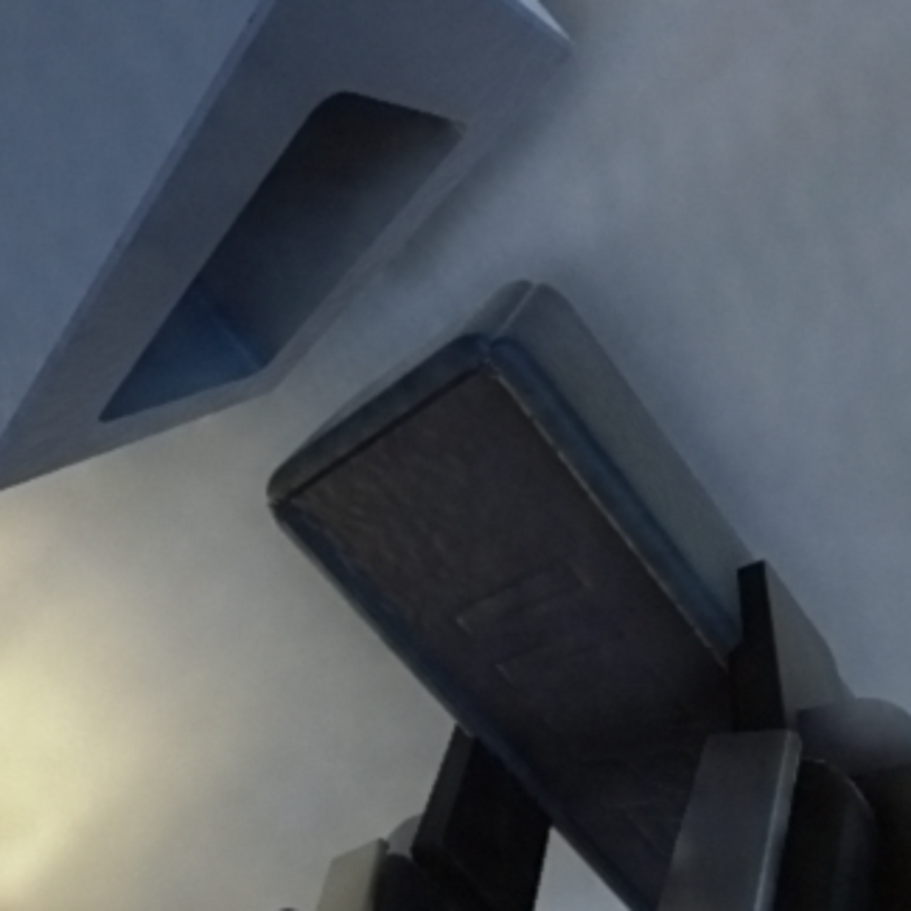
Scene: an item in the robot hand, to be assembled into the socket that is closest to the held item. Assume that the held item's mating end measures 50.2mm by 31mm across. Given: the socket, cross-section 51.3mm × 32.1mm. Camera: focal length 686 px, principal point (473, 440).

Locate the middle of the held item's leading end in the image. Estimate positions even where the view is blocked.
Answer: (390, 374)

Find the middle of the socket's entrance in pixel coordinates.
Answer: (284, 273)

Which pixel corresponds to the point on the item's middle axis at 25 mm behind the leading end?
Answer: (490, 497)

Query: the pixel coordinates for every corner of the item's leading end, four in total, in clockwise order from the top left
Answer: (253, 486), (341, 403), (522, 267), (469, 328)

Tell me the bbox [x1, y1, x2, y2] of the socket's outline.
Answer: [88, 85, 473, 428]

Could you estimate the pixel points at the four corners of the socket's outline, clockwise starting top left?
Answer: (328, 85), (473, 125), (261, 372), (88, 428)

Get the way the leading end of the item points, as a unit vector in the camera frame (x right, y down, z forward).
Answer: [-0.61, -0.76, -0.21]

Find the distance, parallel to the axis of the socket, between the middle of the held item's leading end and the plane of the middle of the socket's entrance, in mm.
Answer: 15 mm

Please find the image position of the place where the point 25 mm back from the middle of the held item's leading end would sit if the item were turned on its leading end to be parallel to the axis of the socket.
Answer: (495, 502)

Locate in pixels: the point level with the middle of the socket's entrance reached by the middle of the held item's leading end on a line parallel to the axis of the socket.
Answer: (329, 299)

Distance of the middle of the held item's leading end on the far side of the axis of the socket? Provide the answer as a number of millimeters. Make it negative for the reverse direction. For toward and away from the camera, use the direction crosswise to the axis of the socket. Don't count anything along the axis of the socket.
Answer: 19

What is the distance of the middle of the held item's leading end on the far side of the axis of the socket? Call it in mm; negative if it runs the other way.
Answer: 19

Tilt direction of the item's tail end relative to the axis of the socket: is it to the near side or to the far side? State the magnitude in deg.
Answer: 13 degrees to the far side

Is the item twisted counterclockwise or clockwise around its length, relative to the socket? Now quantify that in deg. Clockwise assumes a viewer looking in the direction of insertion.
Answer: 1 degree counterclockwise

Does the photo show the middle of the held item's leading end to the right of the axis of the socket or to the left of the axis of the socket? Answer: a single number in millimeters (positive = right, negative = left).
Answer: 3

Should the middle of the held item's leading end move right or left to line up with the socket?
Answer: Left
